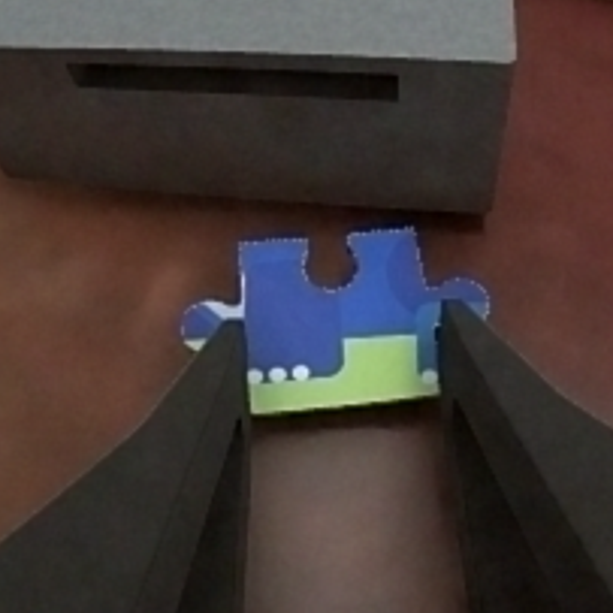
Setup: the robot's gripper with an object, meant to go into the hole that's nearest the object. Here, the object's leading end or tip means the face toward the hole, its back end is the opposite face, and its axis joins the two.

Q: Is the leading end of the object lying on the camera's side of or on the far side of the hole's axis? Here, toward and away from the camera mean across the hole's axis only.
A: Far side

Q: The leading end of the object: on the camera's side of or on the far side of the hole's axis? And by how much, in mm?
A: Far side, 22 mm

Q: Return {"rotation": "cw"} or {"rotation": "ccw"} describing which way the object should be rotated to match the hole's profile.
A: {"rotation": "ccw"}

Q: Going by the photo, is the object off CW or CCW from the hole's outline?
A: It's off 7° CW.

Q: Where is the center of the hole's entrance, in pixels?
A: (224, 80)

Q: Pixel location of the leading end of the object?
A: (326, 239)

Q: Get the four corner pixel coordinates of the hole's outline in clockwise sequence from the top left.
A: (64, 62), (398, 74), (399, 101), (76, 87)

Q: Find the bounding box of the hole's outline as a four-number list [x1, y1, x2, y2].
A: [64, 62, 399, 101]

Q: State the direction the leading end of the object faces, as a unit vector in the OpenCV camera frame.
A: [-0.13, -0.79, 0.60]

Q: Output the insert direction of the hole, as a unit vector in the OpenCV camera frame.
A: [0.12, -0.79, 0.61]

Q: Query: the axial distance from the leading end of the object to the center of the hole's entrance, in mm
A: 11 mm

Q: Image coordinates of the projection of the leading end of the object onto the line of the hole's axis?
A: (207, 140)

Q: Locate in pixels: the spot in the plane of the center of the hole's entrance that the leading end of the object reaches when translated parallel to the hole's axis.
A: (335, 183)
